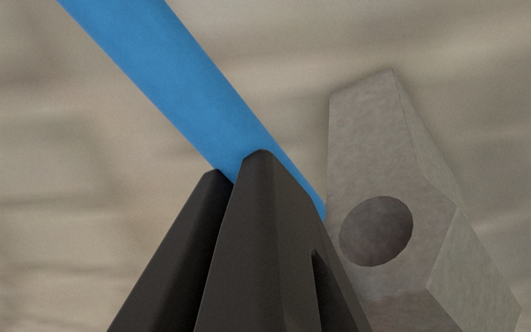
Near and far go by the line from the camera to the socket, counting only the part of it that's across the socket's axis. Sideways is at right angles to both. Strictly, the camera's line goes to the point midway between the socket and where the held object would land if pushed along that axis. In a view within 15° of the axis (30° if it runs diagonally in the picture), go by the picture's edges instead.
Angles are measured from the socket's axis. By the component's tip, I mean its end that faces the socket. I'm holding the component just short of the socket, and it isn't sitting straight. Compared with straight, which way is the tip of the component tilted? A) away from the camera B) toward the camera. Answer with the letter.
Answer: A
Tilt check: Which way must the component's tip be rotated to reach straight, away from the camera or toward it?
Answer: The tip must be rotated 4.7° toward the camera.
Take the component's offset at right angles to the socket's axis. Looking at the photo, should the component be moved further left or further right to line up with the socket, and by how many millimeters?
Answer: Further right, 7.8 mm
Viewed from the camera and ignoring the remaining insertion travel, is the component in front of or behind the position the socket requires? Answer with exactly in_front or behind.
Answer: behind
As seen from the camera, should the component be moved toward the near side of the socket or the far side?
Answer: near
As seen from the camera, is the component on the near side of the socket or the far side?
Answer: far
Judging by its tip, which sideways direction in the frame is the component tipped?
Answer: Left
